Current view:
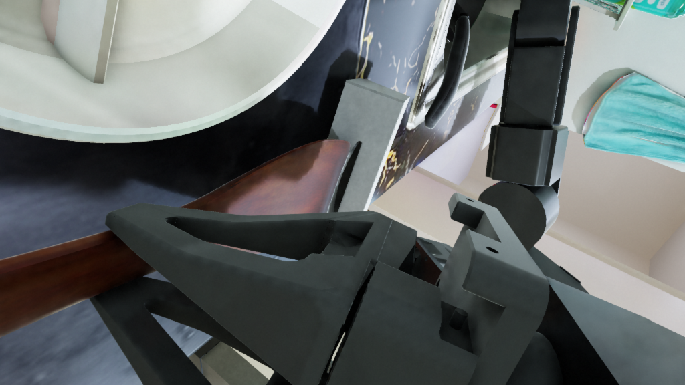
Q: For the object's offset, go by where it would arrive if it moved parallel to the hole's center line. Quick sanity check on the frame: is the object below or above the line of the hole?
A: Above
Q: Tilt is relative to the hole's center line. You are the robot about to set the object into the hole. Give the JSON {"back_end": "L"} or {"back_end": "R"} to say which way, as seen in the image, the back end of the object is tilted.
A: {"back_end": "L"}
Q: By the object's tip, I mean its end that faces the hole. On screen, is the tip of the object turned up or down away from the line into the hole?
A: down
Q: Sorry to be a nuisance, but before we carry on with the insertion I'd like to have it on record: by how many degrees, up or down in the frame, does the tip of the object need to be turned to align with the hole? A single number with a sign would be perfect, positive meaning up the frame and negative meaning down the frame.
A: +9°
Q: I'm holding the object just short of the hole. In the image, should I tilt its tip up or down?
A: Up
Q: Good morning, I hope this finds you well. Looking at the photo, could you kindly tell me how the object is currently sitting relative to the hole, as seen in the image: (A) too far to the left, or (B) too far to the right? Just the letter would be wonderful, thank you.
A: A
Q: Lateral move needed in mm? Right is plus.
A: 2.8 mm
